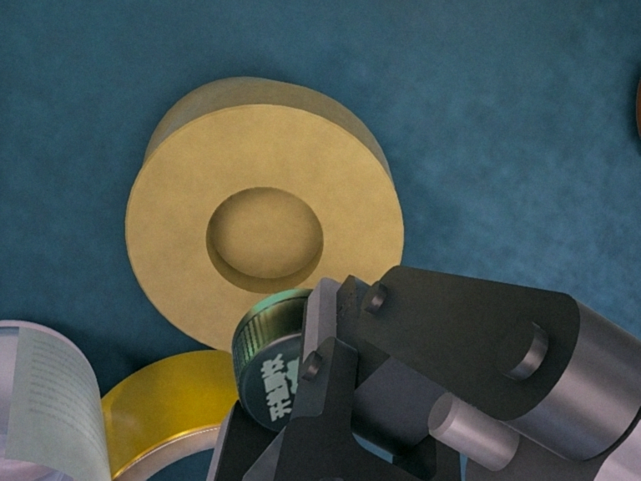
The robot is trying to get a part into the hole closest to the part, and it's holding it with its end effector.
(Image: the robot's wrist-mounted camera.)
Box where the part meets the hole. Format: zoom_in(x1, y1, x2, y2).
zoom_in(170, 140, 480, 450)
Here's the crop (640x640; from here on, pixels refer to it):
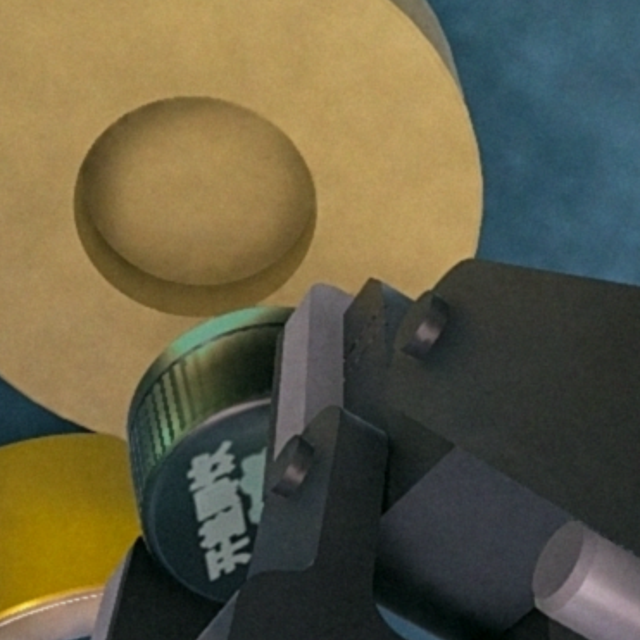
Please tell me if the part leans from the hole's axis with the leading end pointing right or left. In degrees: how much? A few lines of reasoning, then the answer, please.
Leading end at (258, 416)
10 mm back along its center line: (275, 470)
If it were straight, that would be at (256, 466)
The difference has a component of 19.6 px right
At about 9.07 px/mm, that's 19.6 / 9.07 = 2.2 mm
Its back end leans asin(2.2 / 10) = 13° that way, so its leading end points left
Answer: Left, 13°
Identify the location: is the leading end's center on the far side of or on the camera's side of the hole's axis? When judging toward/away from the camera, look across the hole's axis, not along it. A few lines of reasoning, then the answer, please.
Leading end at (258, 416), hole at (195, 210)
Gap along the axis ≈ 34.2 mm
Pushed straight in, it lands at (264, 280)
Its miss has a component of 64.0 px away from the camera
Scale that way ≈ 6.65 px/mm
Offset = 64.0 / 6.65 = 9.6 mm
Answer: Far side
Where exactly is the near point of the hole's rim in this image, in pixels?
(204, 96)
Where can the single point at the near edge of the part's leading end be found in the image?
(272, 304)
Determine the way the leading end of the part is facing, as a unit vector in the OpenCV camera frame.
[-0.22, -0.48, 0.85]
